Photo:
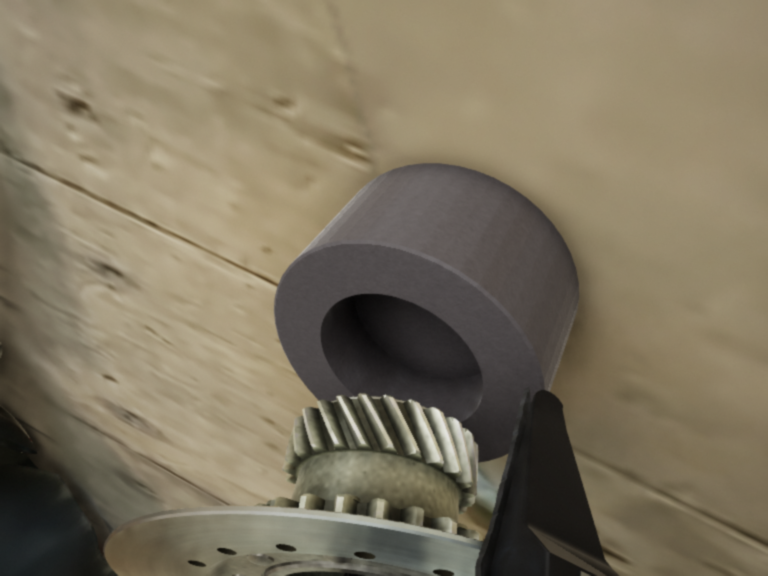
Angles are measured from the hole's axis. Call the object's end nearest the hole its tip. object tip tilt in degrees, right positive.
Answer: -19.1
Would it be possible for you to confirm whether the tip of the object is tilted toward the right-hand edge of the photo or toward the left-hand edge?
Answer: It is tilted toward the left-hand edge.
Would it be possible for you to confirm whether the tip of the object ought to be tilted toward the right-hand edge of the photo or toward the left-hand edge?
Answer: It ought to be tilted toward the right-hand edge.
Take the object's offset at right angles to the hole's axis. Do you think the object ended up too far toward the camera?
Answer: No
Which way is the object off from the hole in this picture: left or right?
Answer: right
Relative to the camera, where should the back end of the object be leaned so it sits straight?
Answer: Toward the camera
